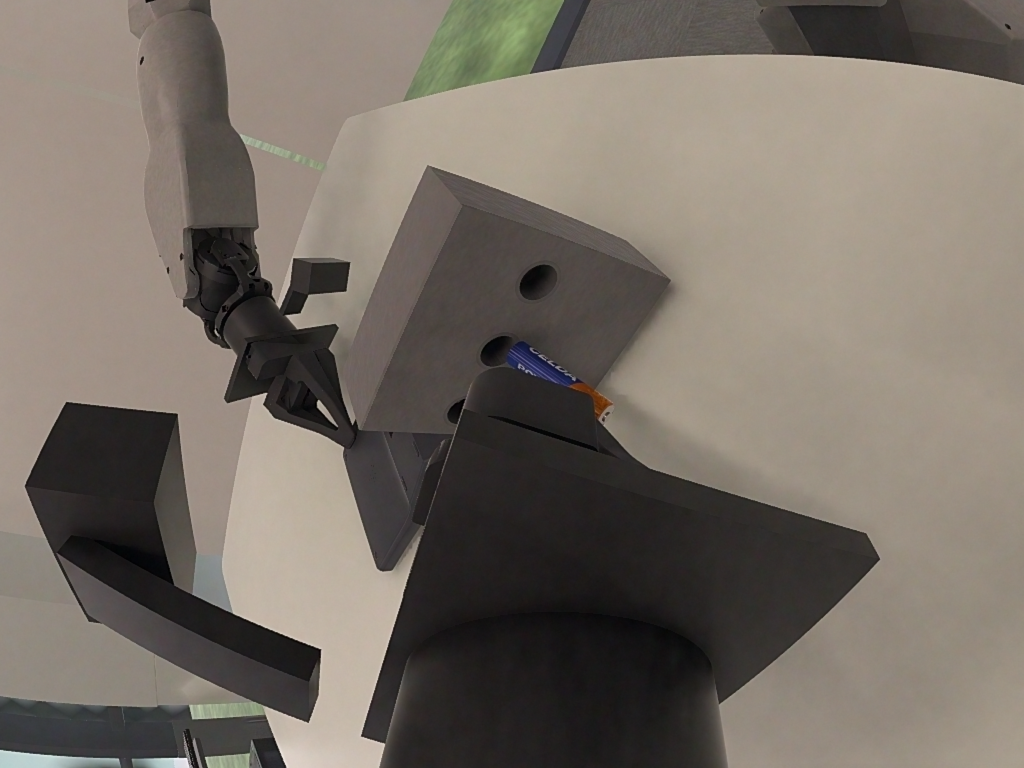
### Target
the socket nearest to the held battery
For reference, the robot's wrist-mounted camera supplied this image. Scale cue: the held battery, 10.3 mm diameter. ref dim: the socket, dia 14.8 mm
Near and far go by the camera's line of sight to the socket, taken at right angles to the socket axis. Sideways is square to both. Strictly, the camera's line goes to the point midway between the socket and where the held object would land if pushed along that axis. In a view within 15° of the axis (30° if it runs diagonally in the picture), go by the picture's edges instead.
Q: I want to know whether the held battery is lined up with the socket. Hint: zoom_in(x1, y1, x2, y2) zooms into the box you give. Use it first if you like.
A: zoom_in(430, 300, 550, 420)
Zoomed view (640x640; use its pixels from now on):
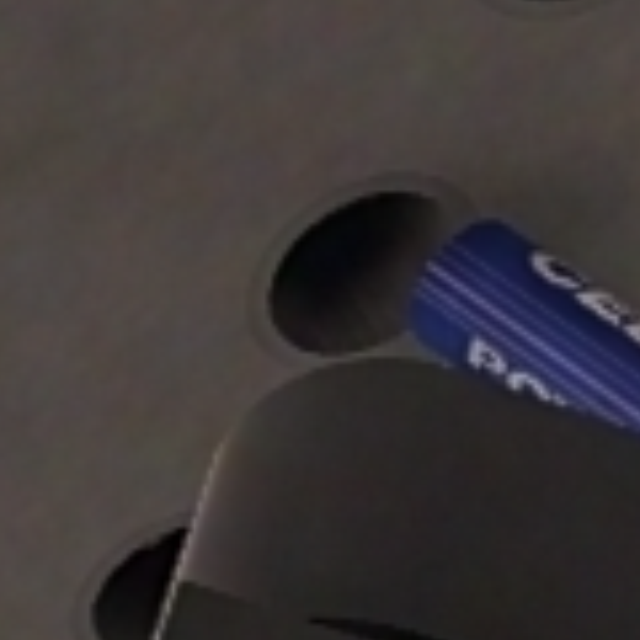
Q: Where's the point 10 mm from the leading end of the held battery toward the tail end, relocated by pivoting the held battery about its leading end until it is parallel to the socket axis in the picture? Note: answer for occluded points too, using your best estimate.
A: (517, 370)
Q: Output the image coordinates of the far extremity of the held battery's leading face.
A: (475, 314)
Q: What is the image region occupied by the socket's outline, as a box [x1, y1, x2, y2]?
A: [268, 191, 461, 355]
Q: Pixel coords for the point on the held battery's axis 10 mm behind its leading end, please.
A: (557, 350)
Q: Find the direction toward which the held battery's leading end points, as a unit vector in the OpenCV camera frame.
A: [-0.69, -0.52, 0.51]
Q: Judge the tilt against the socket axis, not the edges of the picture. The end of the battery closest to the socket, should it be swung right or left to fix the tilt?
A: It should be swung right.
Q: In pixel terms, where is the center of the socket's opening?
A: (366, 275)
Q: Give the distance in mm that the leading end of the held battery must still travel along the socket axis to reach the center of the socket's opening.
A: 3.1 mm
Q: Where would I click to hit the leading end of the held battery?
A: (455, 278)
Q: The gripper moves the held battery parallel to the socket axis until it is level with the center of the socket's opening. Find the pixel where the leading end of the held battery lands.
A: (437, 251)
